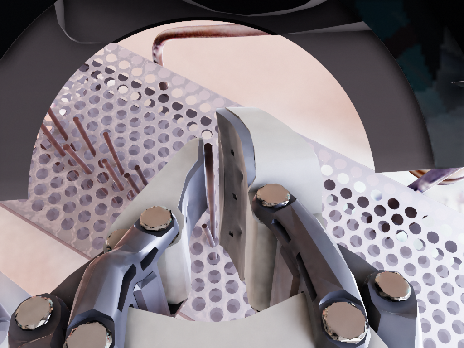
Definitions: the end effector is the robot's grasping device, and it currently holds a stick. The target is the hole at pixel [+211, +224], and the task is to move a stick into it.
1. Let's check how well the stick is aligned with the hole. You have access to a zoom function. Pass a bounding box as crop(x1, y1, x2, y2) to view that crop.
crop(170, 180, 270, 280)
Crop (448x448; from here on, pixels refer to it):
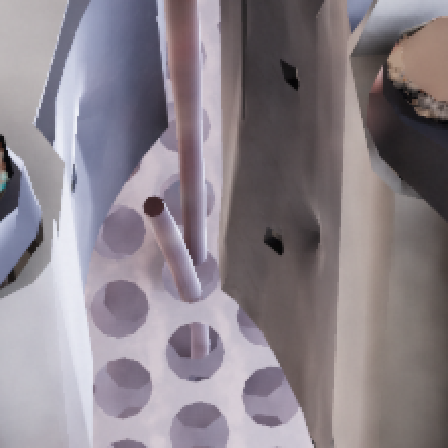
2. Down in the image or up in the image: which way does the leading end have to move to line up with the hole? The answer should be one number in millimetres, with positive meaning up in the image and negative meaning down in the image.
+8.9
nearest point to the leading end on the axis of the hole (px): (186, 190)
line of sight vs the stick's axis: 15 deg
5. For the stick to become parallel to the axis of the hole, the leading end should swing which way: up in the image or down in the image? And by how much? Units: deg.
0 deg
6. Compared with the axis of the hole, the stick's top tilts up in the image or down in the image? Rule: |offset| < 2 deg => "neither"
neither
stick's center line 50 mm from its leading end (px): (188, 138)
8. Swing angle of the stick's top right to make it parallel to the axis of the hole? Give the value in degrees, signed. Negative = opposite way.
0
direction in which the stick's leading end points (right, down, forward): [-0.03, 0.40, 0.91]
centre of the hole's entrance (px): (186, 199)
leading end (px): (195, 253)
